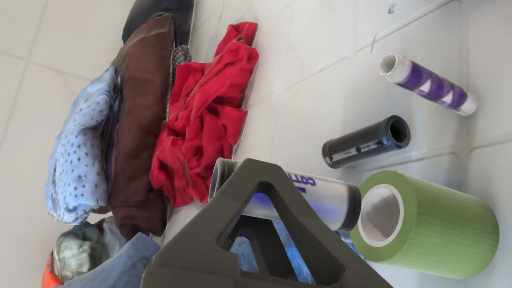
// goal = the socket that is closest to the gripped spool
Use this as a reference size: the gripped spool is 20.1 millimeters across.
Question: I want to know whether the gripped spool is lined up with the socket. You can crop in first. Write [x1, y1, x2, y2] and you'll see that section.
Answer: [160, 8, 440, 288]
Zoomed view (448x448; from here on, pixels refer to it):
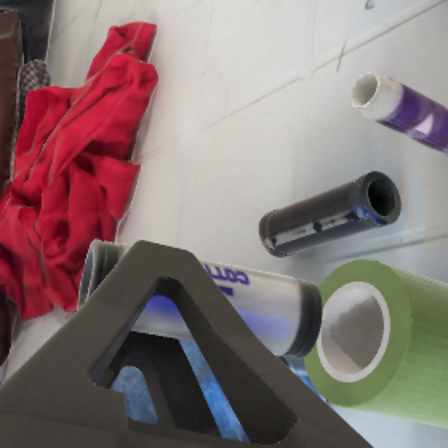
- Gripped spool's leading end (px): (305, 319)
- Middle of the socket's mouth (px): (351, 331)
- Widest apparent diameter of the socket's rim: 87 px
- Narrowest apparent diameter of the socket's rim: 61 px
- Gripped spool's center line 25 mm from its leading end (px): (212, 302)
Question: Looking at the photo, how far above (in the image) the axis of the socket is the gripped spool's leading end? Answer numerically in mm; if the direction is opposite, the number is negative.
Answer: -0.2
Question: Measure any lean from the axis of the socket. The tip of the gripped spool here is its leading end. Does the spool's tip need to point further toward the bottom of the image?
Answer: Yes
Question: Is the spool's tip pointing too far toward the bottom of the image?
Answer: No
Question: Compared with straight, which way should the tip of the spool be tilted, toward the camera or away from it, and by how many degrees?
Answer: Away from the camera, 14.3°
